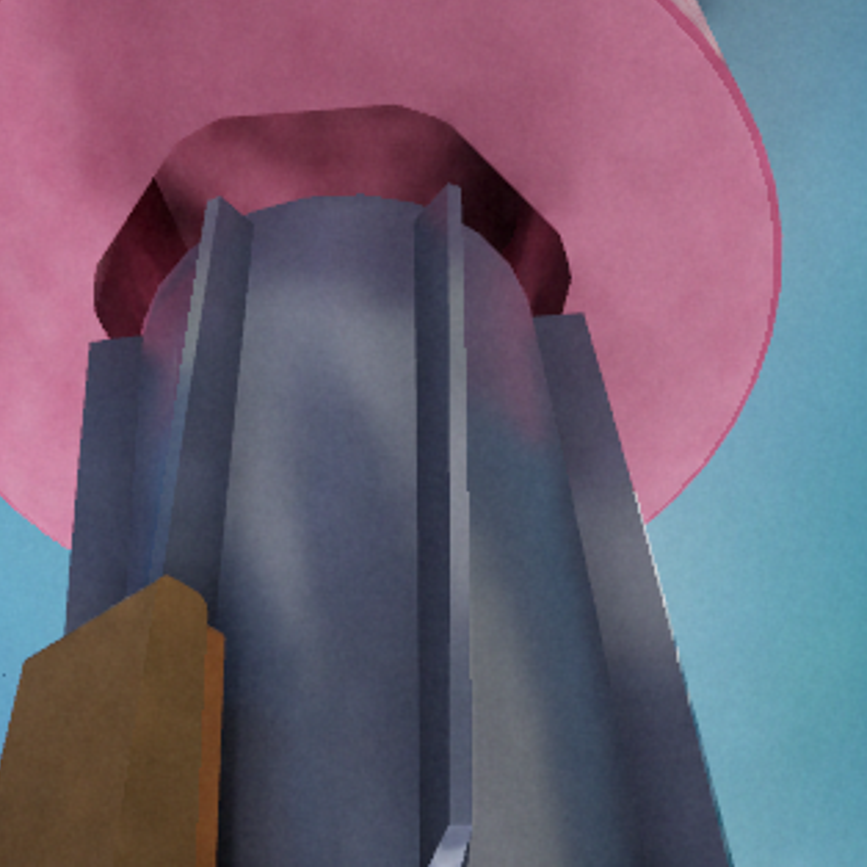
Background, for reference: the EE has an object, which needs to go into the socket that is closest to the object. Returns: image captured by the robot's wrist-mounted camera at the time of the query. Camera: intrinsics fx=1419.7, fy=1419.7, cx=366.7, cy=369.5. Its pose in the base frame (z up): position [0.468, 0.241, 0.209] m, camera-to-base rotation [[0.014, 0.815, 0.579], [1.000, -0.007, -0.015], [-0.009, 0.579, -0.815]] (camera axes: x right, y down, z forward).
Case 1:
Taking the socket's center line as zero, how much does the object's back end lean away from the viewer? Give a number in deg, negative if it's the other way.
8
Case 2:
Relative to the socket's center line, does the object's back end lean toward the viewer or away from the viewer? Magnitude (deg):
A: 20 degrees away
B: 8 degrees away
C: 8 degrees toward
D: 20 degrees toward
B
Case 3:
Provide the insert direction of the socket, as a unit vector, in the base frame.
[0.00, 0.00, -1.00]
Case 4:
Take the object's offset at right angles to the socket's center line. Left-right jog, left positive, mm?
0.7 mm
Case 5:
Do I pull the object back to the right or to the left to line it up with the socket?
left
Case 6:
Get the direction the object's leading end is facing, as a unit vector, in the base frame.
[-0.14, -0.08, -0.99]
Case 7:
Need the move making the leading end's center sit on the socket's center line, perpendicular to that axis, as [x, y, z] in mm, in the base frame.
[0.7, -0.7, 0.0]
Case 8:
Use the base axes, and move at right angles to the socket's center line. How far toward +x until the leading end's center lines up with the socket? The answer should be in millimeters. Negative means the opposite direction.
0.7
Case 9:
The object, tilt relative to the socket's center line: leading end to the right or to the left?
Left
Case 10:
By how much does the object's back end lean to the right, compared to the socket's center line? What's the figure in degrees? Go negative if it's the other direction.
5
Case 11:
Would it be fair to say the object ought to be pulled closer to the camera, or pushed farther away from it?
pushed
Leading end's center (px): (338, 352)
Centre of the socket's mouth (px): (333, 317)
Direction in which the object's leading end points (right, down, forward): [-0.08, -0.69, 0.72]
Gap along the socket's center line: 7.5 mm
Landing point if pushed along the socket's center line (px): (340, 312)
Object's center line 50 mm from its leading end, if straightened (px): (321, 742)
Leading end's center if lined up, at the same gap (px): (331, 357)
